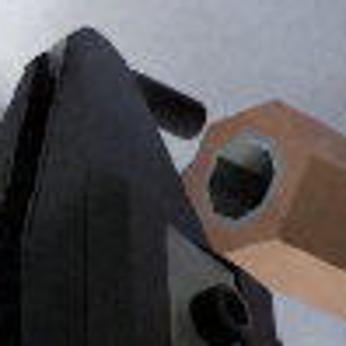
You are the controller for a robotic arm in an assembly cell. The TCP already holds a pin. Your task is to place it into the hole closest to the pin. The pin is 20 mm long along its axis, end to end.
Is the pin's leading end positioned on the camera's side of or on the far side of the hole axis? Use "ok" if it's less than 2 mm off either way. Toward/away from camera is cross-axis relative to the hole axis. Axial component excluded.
far side
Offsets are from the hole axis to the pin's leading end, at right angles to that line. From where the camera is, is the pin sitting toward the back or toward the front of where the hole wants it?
back
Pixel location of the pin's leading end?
[193, 121]
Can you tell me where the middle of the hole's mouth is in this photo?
[240, 178]
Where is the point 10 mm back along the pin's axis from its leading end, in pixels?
[127, 90]
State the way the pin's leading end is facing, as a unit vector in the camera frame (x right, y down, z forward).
[0.80, 0.35, 0.50]
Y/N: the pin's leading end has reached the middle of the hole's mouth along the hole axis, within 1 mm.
no
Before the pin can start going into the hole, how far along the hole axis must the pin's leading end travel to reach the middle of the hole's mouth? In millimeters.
7 mm
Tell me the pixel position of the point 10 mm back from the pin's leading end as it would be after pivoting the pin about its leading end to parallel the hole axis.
[131, 90]
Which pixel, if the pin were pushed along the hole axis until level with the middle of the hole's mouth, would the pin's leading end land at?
[235, 142]
